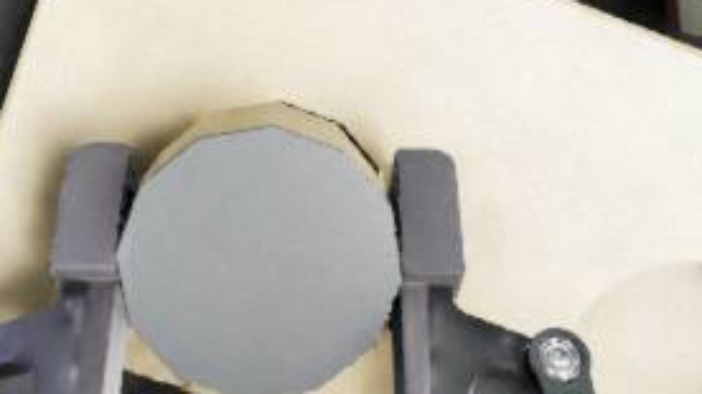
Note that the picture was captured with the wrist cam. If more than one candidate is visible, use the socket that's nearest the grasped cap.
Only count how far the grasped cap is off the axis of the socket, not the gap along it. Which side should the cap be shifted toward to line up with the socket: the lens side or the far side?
the far side
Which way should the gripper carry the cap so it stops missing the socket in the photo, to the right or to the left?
It should carry it to the right.
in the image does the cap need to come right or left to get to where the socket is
right
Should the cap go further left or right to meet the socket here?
right
